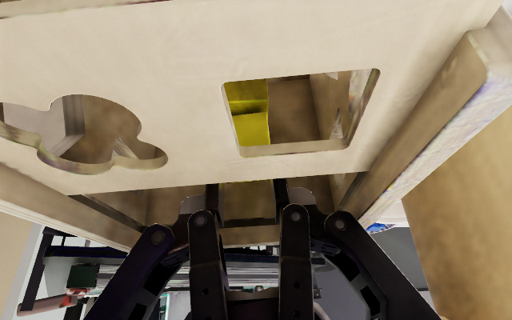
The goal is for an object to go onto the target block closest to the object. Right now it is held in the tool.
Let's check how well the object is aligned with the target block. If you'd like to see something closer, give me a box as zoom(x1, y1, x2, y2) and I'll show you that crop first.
zoom(210, 70, 310, 170)
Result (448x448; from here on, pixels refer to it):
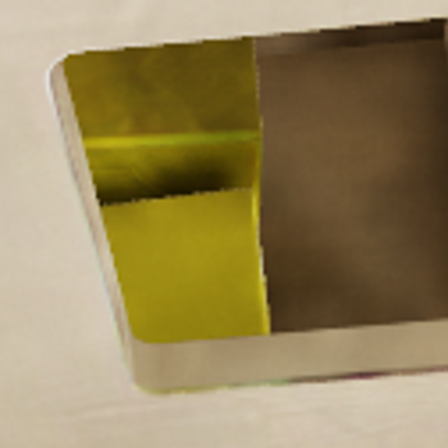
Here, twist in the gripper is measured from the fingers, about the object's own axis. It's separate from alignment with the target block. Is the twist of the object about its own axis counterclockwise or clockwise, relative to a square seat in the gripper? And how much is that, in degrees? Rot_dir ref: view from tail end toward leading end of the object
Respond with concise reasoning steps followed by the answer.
Across its leading end, its midline runs from [46, 278] to [261, 253]
Square in the fingers, that would run from [44, 272] to [261, 259]
So it's rolled about 6° counterclockwise
Answer: counterclockwise, 6 degrees
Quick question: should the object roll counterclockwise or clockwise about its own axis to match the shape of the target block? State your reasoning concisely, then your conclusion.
Across its leading end, its midline runs from [46, 278] to [261, 253]
Matched to the target block, that would run from [44, 272] to [261, 259]
So it's rolled about 6° counterclockwise
Answer: clockwise
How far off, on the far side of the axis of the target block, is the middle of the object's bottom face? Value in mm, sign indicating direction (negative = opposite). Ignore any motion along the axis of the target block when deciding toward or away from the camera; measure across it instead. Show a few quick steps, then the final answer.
Leading end at [153, 266], target block at [152, 213]
Gap along the axis ≈ 5.6 mm
Pushed straight on, it lands at [152, 231]
Its miss has a component of 18.1 px away from the camera
Scale that way ≈ 4.51 px/mm
Offset = 18.1 / 4.51 = 4.0 mm
Answer: 4.0
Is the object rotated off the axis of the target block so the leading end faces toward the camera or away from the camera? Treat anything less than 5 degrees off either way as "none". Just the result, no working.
none
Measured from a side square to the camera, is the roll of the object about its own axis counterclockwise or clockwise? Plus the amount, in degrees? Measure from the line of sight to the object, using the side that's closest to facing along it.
counterclockwise, 7 degrees
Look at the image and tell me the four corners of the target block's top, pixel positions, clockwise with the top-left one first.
[28, 147], [264, 135], [258, 270], [56, 280]
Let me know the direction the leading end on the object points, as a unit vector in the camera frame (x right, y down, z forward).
[-0.06, -0.88, 0.48]
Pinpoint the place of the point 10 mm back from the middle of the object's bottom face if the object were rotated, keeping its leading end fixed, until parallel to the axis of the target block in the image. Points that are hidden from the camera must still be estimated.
[155, 330]
